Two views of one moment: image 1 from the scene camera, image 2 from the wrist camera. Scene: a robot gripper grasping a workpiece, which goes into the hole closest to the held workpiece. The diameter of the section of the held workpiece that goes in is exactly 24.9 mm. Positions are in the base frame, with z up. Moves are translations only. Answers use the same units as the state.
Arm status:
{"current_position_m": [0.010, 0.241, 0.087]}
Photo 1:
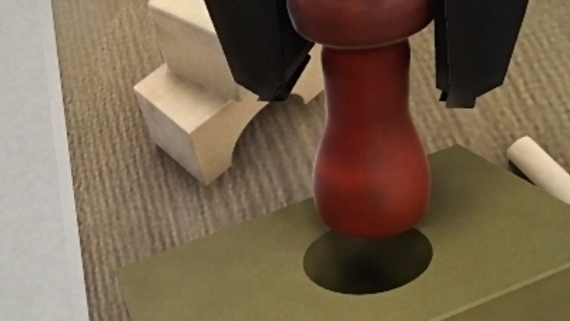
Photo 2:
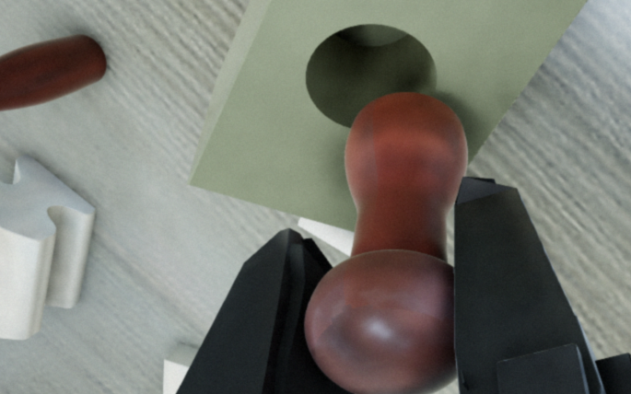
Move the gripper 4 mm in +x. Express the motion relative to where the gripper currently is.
[0.004, 0.000, 0.000]
